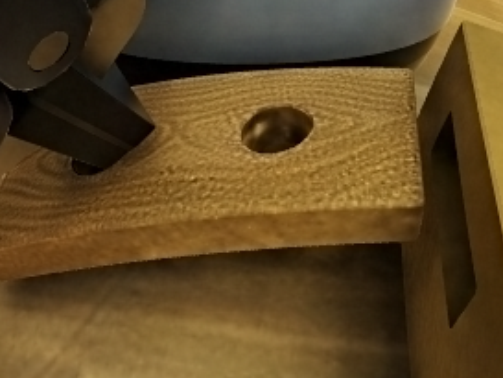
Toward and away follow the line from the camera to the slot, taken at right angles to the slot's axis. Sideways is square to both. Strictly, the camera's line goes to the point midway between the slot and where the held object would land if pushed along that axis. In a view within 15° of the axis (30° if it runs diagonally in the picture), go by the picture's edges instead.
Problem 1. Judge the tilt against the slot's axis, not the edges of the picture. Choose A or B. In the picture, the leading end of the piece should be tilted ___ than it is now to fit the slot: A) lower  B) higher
A

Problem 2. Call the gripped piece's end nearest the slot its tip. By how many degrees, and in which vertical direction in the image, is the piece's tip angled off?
9.7° up

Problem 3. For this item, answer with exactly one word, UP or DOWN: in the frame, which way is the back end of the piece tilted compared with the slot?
DOWN

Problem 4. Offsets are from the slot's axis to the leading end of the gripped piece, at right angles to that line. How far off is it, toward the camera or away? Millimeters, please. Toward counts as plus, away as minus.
-16 mm

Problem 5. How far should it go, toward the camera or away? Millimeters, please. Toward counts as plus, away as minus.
+16 mm

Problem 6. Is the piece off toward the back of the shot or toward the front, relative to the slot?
Toward the back

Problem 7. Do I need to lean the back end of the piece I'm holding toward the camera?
Yes.

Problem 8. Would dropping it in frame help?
Yes

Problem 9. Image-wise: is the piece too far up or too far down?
Too far up

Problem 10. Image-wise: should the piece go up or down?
Down
